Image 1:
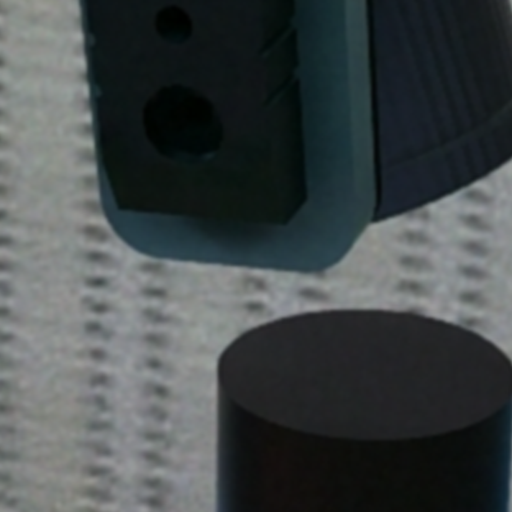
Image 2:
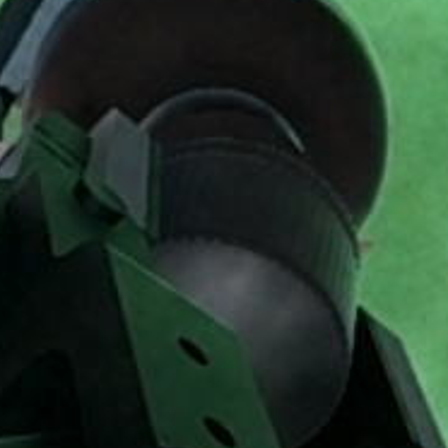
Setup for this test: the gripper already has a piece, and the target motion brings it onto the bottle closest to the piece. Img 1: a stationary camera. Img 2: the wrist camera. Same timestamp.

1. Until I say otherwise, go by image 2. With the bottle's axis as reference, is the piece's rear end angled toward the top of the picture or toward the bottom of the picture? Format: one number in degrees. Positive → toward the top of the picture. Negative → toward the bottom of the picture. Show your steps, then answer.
Leading end at (227, 253)
10 mm back along its center line: (217, 298)
If it were straight, that would be at (233, 276)
The difference has a component of 23.2 px toward the bottom of the picture
At about 8.21 px/mm, that's 23.2 / 8.21 = 2.8 mm
Its rear end leans asin(2.8 / 10) = 16° that way, so its leading end points toward the top of the picture
Answer: -16
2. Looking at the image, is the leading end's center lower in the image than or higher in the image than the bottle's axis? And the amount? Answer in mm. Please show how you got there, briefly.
Leading end at (227, 253), bottle at (221, 211)
Gap along the axis ≈ 19.8 mm
Pushed straight on, it lands at (219, 215)
Its miss has a component of 4.4 px toward the bottom of the picture
Scale that way ≈ 7.05 px/mm
Offset = 4.4 / 7.05 = 0.6 mm
Answer: Lower, 0.6 mm
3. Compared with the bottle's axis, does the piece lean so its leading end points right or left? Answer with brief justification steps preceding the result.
Leading end at (227, 253)
10 mm back along its center line: (217, 298)
If it were straight, that would be at (233, 276)
The difference has a component of 15.1 px left
At about 8.56 px/mm, that's 15.1 / 8.56 = 1.8 mm
Its rear end leans asin(1.8 / 10) = 10° that way, so its leading end points right
Answer: Right
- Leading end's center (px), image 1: (369, 170)
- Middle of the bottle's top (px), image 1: (367, 369)
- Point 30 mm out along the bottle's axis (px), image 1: (383, 61)
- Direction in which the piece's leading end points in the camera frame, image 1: [0.28, 0.90, 0.33]
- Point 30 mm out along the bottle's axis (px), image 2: (235, 271)
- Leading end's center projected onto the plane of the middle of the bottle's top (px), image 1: (359, 368)
